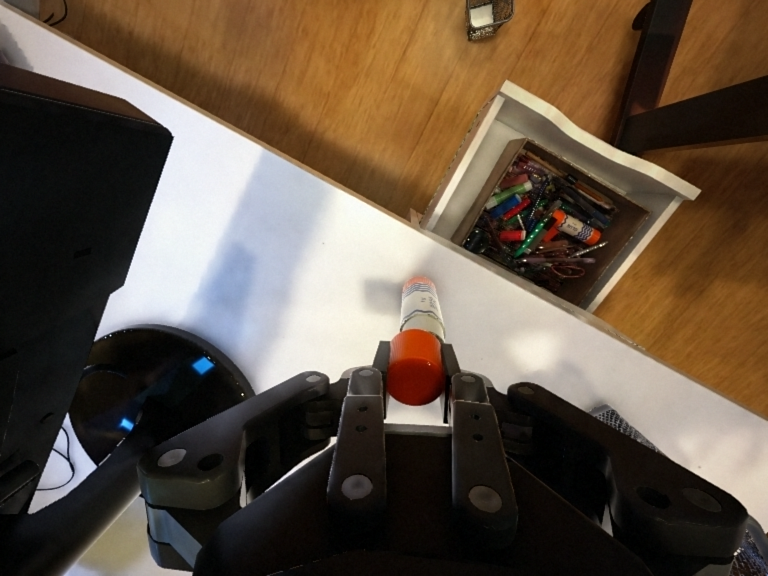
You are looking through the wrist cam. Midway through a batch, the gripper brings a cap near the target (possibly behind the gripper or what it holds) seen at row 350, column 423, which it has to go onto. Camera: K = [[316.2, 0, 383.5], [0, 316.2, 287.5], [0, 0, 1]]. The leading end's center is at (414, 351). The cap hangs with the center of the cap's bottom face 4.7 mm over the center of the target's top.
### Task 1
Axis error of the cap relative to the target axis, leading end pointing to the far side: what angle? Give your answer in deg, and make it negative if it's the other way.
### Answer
-5

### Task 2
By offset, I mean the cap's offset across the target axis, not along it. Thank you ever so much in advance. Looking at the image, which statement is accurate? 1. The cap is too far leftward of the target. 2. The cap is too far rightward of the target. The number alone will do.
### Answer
1

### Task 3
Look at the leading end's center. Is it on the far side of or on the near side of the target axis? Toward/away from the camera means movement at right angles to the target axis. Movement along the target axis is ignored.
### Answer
near side

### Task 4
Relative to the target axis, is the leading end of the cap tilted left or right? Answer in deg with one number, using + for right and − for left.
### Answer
+1
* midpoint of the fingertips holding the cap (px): (414, 359)
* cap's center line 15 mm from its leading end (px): (414, 370)
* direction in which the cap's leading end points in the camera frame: [0.10, -0.39, 0.92]
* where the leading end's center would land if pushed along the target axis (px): (414, 347)
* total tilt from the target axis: 5°
